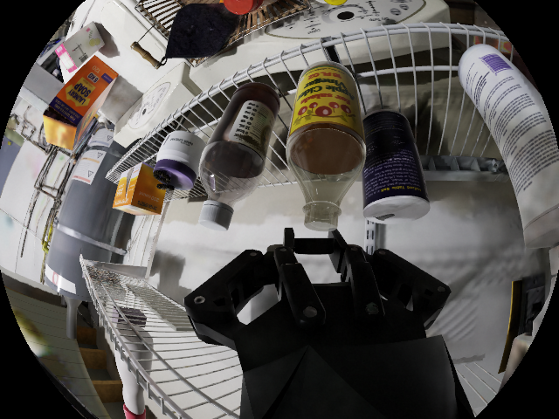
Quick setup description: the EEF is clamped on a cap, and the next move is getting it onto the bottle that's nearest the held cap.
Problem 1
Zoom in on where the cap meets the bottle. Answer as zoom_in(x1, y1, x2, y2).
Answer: zoom_in(250, 190, 350, 290)
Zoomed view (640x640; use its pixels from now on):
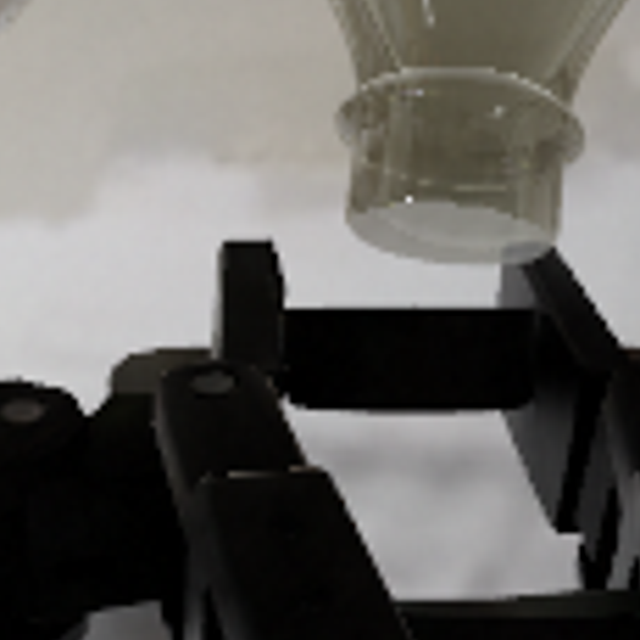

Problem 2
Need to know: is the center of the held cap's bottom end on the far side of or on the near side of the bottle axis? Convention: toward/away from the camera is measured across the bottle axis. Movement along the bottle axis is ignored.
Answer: far side

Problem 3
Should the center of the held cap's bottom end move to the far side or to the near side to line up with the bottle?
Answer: near side

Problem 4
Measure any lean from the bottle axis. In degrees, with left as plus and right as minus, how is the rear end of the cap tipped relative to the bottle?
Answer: -6.3°

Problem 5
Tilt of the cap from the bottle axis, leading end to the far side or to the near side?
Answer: near side

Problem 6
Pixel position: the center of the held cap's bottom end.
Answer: (410, 309)

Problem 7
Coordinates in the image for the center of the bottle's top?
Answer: (450, 237)

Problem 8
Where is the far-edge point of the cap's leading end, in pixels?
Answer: (408, 312)

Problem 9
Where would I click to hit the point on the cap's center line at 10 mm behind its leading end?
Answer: (409, 393)

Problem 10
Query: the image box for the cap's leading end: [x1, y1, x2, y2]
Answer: [284, 305, 536, 312]

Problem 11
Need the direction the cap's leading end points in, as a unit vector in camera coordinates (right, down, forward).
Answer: [0.02, -0.99, 0.17]

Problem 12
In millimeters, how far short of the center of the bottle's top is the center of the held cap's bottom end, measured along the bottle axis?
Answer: 6 mm

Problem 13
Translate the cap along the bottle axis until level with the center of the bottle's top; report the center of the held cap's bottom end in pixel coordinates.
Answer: (416, 259)

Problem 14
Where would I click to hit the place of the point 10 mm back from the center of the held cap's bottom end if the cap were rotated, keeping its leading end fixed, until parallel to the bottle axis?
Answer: (400, 391)
